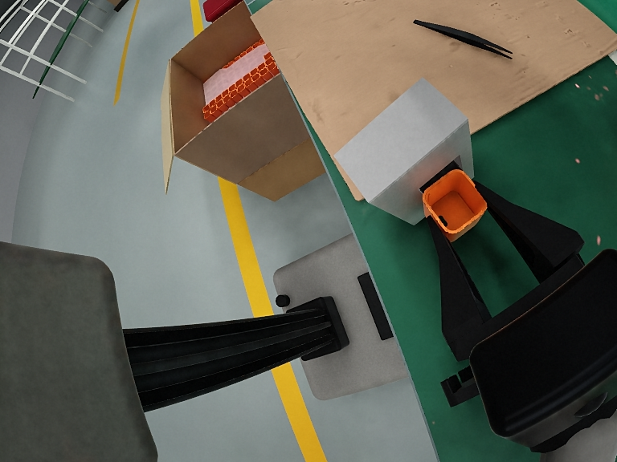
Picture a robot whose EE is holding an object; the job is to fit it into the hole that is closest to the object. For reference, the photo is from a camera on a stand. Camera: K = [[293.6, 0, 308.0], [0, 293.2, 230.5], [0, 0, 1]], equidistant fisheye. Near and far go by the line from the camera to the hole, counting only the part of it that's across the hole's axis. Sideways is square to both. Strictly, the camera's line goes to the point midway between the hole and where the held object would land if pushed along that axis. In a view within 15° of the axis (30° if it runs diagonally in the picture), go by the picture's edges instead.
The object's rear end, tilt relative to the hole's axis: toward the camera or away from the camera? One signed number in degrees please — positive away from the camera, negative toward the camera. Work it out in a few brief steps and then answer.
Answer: If it were straight, the object would be seen about 75° from end-on
It's seen about 75° from end-on
Its rear end leans 75 - 75 = 0°
Answer: 0

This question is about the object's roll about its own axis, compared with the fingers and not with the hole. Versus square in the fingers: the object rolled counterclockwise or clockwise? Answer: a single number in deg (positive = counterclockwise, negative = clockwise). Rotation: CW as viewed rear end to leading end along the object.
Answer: -11

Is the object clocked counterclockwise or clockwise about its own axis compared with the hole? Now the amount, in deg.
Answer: 11 degrees clockwise
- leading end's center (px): (438, 189)
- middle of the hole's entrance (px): (442, 179)
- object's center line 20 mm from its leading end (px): (456, 213)
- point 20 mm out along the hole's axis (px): (462, 203)
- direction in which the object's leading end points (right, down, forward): [-0.47, -0.79, 0.39]
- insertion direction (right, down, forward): [-0.47, -0.80, 0.38]
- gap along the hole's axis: 2.3 mm
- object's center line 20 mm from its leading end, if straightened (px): (456, 213)
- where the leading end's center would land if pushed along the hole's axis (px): (435, 186)
